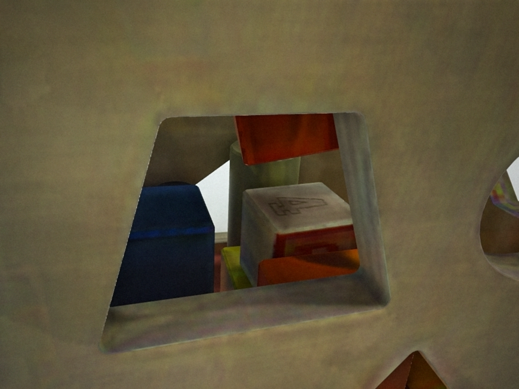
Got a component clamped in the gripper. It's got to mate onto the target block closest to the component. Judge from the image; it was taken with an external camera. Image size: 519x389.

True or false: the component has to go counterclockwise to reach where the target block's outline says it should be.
True.
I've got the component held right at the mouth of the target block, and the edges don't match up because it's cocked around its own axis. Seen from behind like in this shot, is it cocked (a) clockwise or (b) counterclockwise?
a
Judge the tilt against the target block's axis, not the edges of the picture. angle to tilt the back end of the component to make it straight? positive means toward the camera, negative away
-4°
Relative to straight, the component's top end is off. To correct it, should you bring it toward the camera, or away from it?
away
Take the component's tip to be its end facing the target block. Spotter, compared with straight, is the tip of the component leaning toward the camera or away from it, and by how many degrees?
Away from the camera, 4°
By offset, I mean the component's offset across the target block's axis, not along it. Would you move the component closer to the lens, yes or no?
Yes
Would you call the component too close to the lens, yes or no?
No
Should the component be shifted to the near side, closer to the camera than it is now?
Yes
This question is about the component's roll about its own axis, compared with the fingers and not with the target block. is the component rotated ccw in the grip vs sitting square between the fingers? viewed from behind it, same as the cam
no
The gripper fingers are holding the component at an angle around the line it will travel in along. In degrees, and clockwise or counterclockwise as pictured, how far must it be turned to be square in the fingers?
7 degrees, counterclockwise
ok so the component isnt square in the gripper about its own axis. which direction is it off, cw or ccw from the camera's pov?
cw
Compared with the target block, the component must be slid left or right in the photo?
Right
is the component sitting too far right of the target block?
no
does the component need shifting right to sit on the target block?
yes
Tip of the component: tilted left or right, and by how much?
Right by 11°
